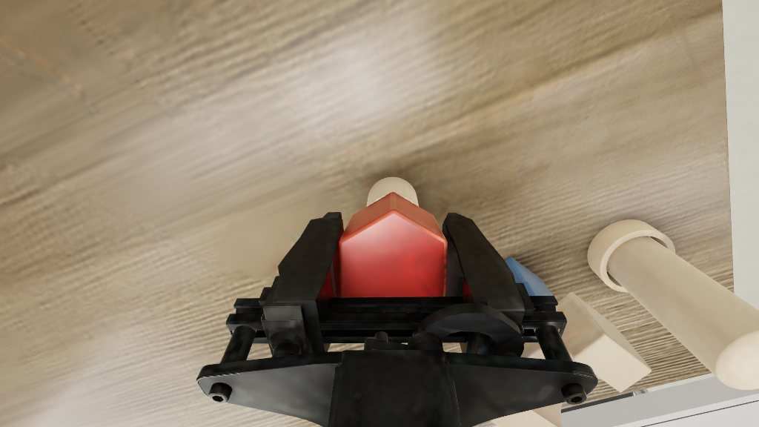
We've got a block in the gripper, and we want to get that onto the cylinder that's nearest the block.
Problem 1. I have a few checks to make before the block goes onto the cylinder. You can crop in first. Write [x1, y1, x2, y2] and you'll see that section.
[330, 190, 490, 350]
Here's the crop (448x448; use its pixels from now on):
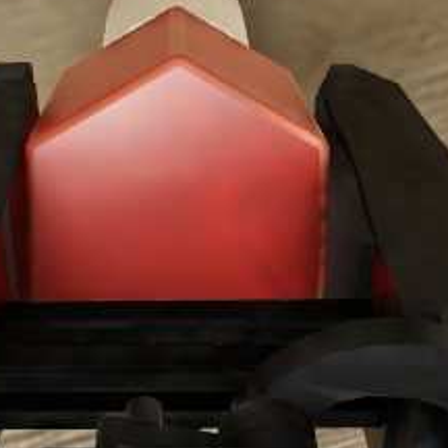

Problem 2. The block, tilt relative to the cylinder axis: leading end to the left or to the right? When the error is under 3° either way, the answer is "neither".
neither

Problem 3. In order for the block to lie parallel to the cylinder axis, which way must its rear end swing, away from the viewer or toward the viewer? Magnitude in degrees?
10° away

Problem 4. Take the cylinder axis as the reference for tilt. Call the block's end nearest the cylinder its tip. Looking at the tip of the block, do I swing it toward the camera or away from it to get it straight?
Toward

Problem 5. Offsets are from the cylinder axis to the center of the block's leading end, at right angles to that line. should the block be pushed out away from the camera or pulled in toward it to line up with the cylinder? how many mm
pulled in toward the camera, 1.5 mm

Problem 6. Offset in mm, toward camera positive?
-1.5 mm

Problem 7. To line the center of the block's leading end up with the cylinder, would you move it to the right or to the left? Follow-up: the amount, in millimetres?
0.2 mm right

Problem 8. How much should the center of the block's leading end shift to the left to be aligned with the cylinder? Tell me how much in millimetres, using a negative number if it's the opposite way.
-0.2
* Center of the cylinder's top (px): (176, 88)
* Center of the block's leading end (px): (175, 137)
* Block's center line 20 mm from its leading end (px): (176, 176)
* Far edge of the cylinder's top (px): (177, 159)
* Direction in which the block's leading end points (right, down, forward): [0.03, -0.22, 0.98]
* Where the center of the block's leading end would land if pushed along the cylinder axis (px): (175, 95)
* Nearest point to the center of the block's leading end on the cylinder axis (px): (177, 129)
